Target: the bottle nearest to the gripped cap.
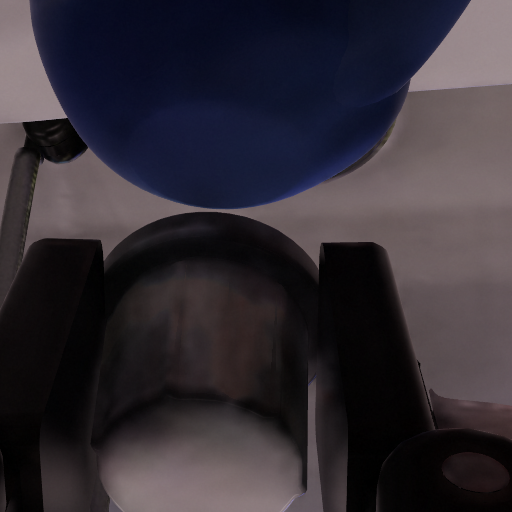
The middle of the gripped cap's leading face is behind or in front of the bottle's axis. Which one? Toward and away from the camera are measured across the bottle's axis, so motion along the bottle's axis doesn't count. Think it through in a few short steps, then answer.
Leading end at (210, 307), bottle at (219, 157)
Gap along the axis ≈ 24.7 mm
Pushed straight on, it lands at (222, 131)
Its miss has a component of 26.0 px toward the viewer
Scale that way ≈ 4.9 px/mm
Offset = 26.0 / 4.9 = 5.3 mm
Answer: in front

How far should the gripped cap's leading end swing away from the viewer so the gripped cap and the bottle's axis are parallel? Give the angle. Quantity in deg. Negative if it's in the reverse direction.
-21
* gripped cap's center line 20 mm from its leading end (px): (201, 442)
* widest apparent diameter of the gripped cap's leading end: 238 px
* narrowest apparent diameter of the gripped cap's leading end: 187 px
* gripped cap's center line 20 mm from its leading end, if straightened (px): (198, 485)
